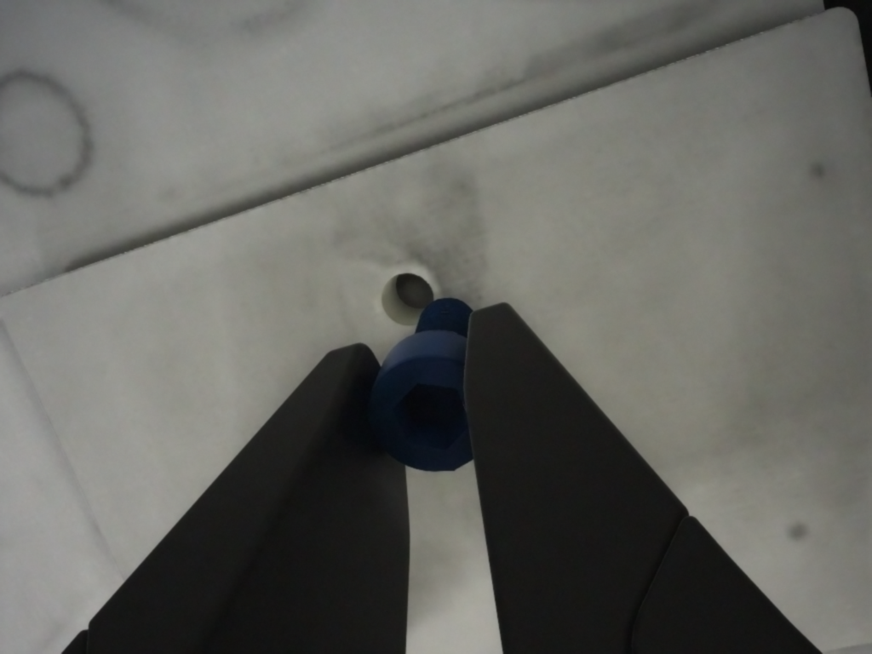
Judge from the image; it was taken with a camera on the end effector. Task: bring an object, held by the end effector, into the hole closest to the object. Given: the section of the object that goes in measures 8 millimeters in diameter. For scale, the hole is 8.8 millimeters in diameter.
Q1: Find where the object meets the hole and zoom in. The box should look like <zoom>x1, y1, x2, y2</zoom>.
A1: <zoom>320, 200, 600, 480</zoom>
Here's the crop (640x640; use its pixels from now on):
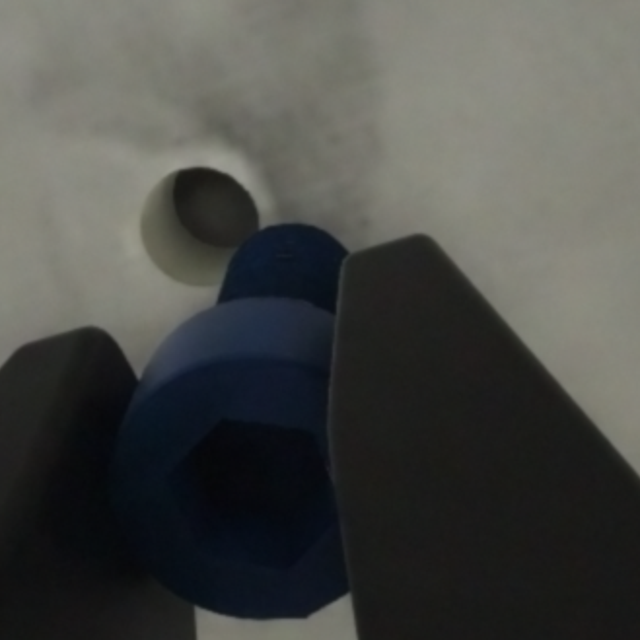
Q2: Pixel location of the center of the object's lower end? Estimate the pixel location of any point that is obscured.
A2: [292, 284]
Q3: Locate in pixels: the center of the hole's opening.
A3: [199, 227]
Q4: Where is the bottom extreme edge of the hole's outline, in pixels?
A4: [200, 285]
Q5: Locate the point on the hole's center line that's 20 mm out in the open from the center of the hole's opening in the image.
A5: [148, 289]
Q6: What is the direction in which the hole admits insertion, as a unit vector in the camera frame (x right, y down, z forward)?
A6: [0.11, -0.23, 0.97]
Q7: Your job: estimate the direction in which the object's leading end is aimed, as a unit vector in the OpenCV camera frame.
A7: [0.08, -0.32, 0.94]
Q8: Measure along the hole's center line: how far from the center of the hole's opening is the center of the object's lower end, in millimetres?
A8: Unclear when looking along the axis: roughly 16 to 28 mm. A look from the side would settle it.
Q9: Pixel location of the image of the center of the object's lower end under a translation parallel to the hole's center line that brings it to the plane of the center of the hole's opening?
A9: [318, 223]
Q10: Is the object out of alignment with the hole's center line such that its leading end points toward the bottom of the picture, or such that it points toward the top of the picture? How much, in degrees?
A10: up, 5 deg
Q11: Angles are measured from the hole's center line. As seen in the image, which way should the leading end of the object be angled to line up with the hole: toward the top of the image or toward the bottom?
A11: bottom
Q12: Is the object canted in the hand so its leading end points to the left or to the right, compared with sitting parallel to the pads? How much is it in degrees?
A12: left, 3 deg
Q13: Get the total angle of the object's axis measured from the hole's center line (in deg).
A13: 6 deg
